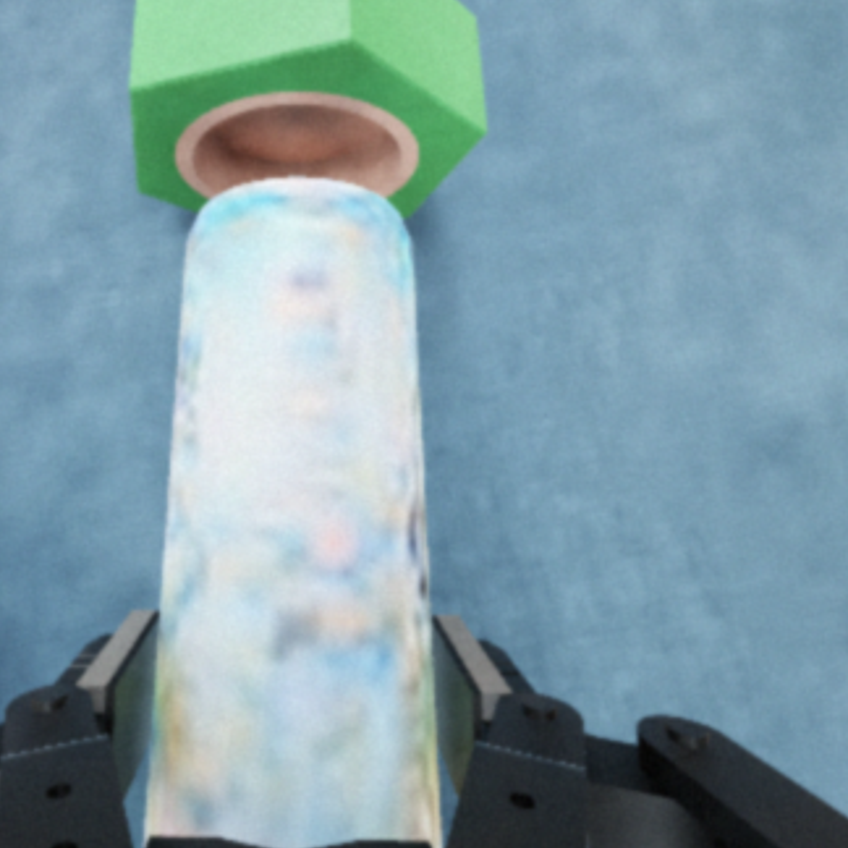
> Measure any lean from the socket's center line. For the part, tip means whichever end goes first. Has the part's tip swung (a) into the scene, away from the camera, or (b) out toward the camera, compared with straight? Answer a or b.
a
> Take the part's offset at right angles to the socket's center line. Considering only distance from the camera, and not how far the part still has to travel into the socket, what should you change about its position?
Move it farther from the camera
